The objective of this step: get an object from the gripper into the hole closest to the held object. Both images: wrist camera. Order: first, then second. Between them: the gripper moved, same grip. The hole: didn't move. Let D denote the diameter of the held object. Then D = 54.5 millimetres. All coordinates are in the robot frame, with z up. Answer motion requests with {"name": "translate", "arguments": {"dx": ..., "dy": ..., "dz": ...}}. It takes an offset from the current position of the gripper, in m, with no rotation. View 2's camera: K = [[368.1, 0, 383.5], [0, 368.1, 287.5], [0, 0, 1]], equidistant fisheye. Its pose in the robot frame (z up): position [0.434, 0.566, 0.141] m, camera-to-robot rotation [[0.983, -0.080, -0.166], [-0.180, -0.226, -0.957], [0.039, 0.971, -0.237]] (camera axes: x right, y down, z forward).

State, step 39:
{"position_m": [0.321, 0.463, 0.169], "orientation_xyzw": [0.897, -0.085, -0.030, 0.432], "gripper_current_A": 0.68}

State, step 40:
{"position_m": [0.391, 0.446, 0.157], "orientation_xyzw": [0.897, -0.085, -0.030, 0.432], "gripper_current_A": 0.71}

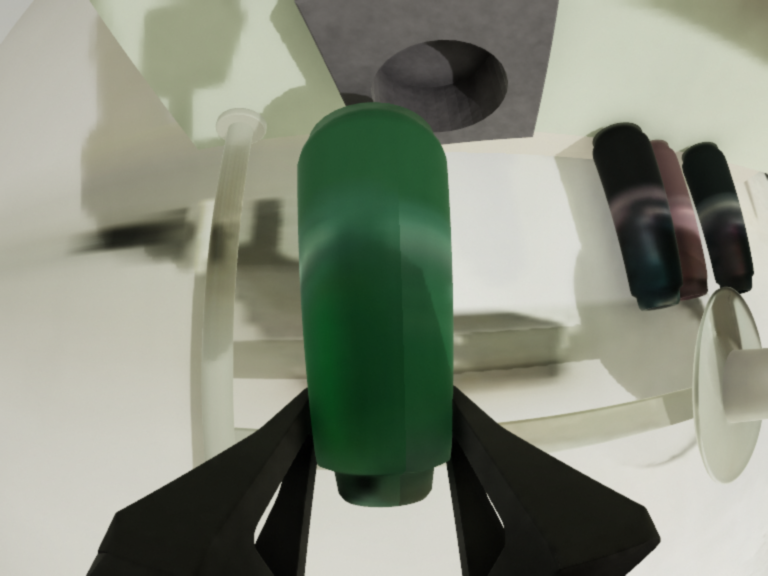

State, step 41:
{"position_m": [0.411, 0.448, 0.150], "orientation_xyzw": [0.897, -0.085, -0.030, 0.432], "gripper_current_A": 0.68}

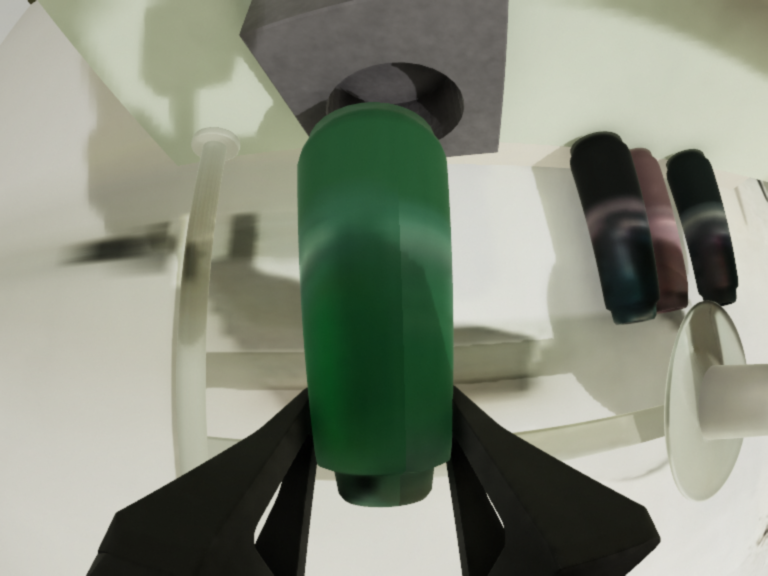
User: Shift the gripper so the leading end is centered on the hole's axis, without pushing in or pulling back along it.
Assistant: {"name": "translate", "arguments": {"dx": 0.010, "dy": -0.002, "dz": 0.000}}

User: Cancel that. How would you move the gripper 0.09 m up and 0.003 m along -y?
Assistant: {"name": "translate", "arguments": {"dx": 0.000, "dy": -0.003, "dz": 0.090}}
